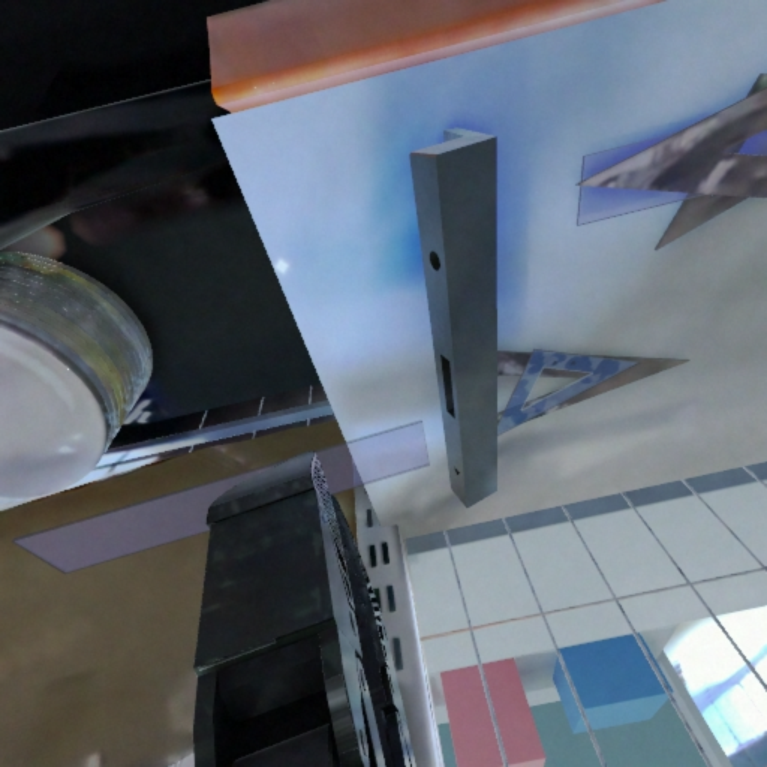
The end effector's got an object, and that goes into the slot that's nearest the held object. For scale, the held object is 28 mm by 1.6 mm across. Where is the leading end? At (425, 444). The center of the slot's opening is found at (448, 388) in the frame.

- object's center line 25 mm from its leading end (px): (368, 461)
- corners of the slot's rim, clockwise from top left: (440, 353), (449, 361), (455, 419), (446, 411)
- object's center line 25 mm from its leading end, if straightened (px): (372, 471)
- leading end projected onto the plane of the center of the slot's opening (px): (468, 422)
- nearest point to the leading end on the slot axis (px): (406, 408)
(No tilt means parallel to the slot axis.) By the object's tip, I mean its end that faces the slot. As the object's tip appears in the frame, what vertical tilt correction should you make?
Tip tilted up
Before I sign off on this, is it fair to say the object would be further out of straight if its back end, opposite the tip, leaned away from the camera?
Yes
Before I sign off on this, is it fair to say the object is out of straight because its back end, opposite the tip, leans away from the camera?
Yes
